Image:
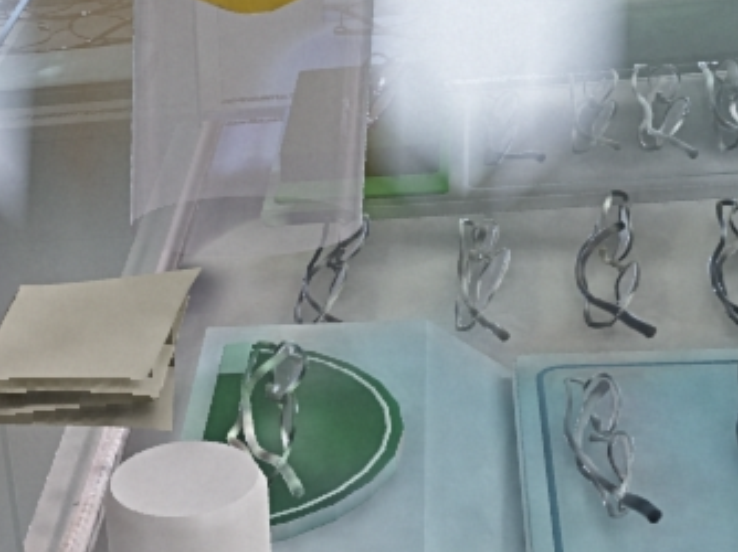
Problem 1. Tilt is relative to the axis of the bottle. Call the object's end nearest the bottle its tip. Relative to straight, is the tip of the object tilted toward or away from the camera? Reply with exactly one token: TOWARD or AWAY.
TOWARD
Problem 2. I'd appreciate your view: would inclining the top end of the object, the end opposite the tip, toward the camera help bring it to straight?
Yes
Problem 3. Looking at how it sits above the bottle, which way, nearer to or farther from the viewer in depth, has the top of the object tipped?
Away from the viewer
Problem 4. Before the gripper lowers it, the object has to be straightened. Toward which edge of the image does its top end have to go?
Left
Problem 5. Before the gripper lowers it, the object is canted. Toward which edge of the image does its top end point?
Right
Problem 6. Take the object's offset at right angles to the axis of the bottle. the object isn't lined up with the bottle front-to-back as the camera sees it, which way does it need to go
forward, toward the camera
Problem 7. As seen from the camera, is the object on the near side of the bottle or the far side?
far
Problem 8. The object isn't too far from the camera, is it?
Yes, it is.
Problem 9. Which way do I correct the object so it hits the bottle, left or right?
left
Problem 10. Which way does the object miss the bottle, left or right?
right
